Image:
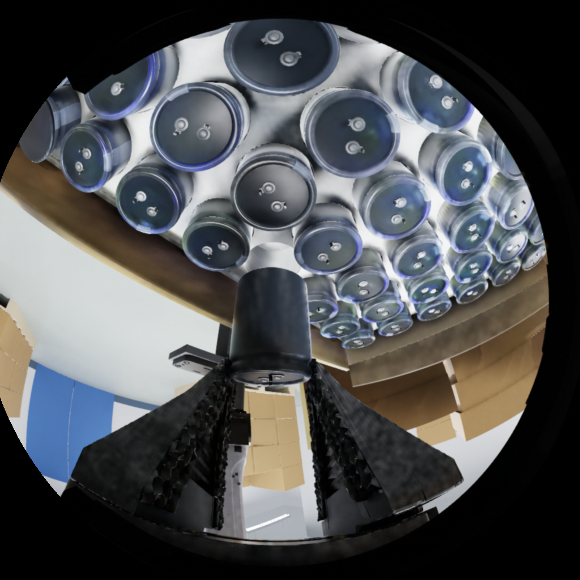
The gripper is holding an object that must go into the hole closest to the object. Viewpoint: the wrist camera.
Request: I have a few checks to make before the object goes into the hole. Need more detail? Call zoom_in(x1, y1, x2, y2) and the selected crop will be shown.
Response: zoom_in(80, 120, 400, 440)
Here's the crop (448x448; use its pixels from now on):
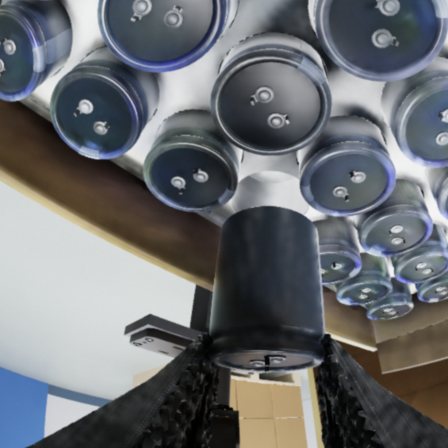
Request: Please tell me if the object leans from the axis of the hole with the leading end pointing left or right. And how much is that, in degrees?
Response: 0°
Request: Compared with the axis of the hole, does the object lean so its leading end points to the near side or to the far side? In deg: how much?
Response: Near side, 2°
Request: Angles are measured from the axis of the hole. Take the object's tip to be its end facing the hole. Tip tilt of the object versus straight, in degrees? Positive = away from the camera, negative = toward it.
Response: -2°
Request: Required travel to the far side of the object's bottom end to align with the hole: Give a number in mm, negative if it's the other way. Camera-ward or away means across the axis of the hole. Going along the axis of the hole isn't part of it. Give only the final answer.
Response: 14.2
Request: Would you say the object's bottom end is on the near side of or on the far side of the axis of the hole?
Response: Near side
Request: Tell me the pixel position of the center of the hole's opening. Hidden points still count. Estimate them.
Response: [270, 201]
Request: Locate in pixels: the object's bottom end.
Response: [269, 235]
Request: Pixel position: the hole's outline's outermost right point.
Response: [310, 203]
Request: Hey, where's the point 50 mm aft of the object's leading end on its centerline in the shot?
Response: [267, 363]
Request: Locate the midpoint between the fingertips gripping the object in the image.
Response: [267, 349]
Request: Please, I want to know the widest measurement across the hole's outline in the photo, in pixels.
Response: 79 px
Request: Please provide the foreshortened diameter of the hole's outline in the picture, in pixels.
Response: 54 px
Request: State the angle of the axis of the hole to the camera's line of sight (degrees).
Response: 47°
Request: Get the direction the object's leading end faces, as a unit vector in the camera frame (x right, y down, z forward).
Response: [-0.03, -0.83, 0.56]
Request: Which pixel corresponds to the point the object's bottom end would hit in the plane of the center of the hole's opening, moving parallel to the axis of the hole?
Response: [271, 180]
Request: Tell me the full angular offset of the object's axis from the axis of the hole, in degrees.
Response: 2°
